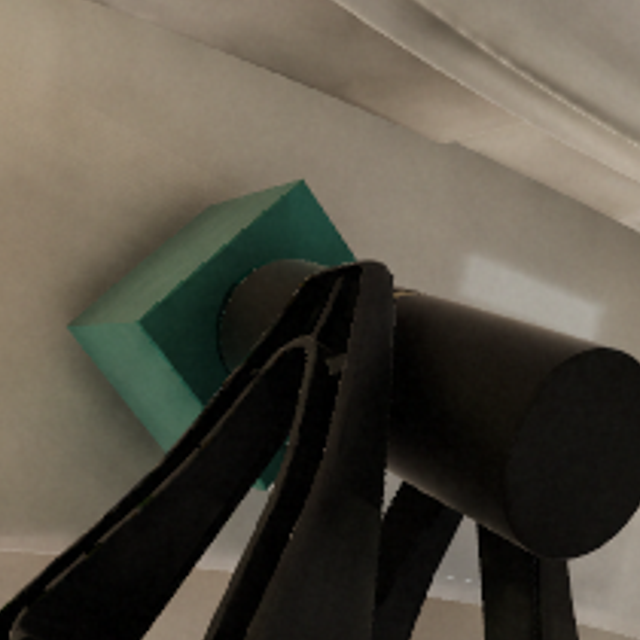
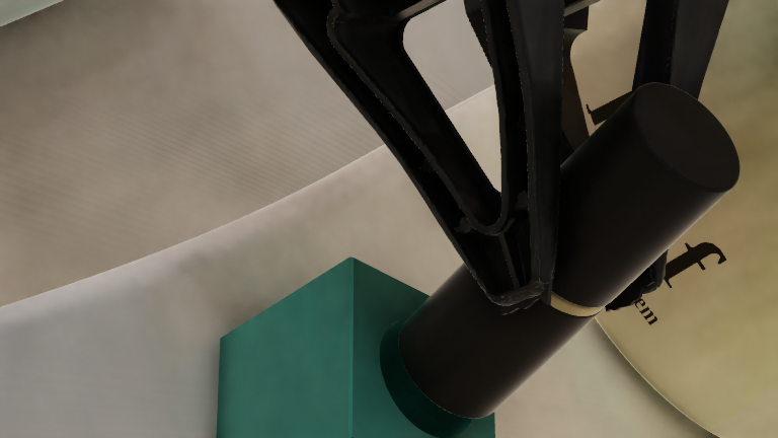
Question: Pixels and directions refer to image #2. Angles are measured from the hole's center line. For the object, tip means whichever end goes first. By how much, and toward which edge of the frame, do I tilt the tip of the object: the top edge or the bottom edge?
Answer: 11° toward the top edge
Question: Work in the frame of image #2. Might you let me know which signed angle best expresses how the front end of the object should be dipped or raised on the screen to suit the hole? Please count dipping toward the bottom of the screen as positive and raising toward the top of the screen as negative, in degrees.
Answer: -11°
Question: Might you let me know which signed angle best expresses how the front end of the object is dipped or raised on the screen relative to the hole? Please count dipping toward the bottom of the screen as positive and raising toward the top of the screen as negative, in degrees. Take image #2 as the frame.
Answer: +11°
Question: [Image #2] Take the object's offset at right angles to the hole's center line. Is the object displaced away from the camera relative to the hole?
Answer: Yes
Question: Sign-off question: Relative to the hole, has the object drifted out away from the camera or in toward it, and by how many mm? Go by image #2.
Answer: Out away from the camera, 2 mm
